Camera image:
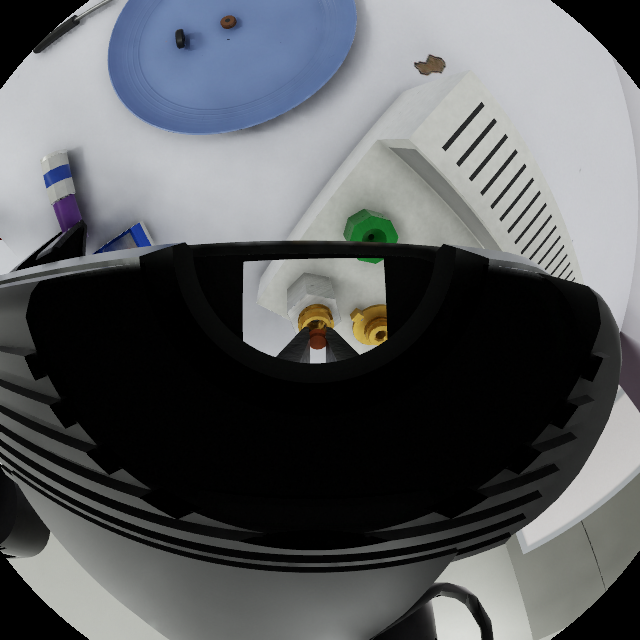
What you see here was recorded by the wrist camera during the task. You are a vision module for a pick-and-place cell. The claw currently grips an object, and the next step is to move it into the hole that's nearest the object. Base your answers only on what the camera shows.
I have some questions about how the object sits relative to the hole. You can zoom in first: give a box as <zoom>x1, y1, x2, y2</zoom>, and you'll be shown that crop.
<zoom>270, 270, 370, 370</zoom>
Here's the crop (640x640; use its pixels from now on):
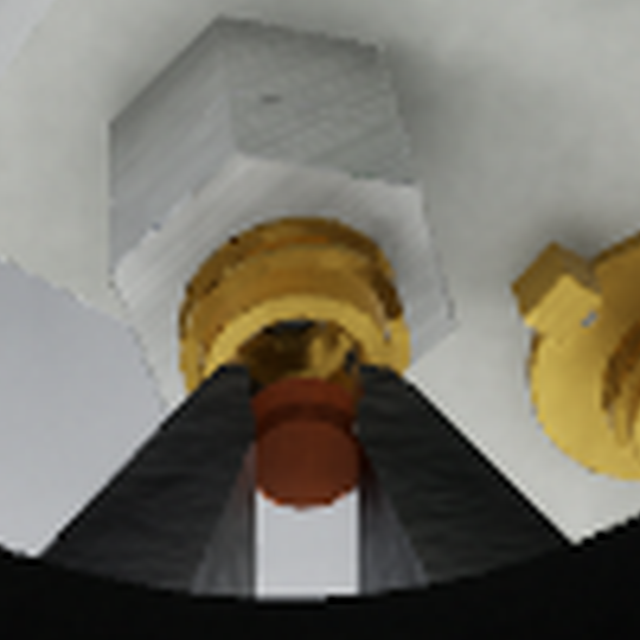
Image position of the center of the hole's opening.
(298, 375)
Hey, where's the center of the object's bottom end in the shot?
(304, 423)
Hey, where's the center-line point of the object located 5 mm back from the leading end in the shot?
(305, 453)
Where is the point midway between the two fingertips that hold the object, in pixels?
(305, 431)
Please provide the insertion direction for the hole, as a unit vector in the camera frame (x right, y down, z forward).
[-0.11, -0.59, 0.80]
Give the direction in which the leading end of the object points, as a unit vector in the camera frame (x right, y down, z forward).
[-0.02, -0.50, 0.87]
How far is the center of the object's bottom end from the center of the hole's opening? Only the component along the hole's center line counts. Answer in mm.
12.4 mm
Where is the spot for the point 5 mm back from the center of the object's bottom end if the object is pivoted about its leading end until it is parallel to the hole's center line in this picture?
(309, 457)
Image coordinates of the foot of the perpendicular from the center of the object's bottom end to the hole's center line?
(311, 454)
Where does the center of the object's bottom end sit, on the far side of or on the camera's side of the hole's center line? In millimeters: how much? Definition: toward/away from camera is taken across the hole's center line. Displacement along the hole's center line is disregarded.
Camera's side, 4.0 mm
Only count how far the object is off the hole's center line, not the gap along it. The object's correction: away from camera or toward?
Away from the camera.
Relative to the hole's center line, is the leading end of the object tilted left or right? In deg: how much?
Right, 4°
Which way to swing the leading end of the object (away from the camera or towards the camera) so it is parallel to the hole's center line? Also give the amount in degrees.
Towards, 7°
